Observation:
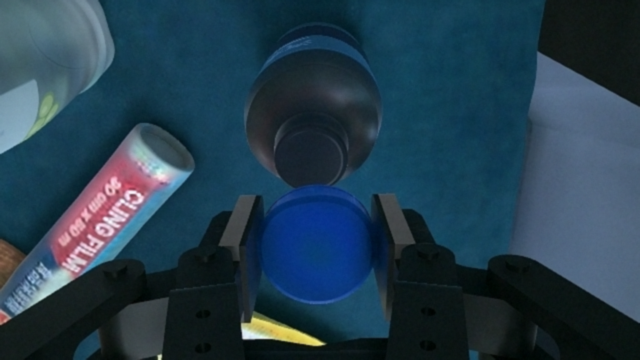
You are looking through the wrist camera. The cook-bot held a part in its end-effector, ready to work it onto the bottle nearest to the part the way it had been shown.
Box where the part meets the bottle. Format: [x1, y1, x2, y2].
[170, 80, 430, 340]
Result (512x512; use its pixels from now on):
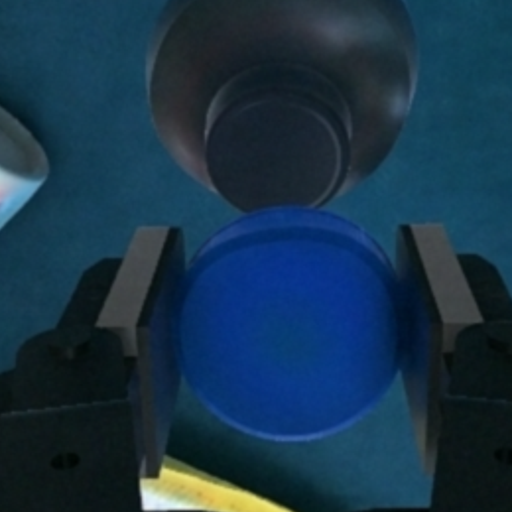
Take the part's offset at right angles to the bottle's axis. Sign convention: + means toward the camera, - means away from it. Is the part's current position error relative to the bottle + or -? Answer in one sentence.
The error is -.
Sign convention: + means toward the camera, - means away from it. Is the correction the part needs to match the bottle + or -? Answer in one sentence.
The correction is +.
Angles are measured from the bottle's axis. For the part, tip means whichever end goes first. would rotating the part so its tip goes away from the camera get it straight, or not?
no
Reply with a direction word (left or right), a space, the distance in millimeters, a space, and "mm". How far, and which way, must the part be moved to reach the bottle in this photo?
left 2.1 mm
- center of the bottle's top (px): (278, 160)
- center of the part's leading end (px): (290, 307)
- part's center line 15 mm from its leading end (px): (291, 335)
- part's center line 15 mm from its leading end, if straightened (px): (290, 364)
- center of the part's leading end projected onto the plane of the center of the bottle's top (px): (289, 198)
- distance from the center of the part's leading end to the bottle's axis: 8.1 mm
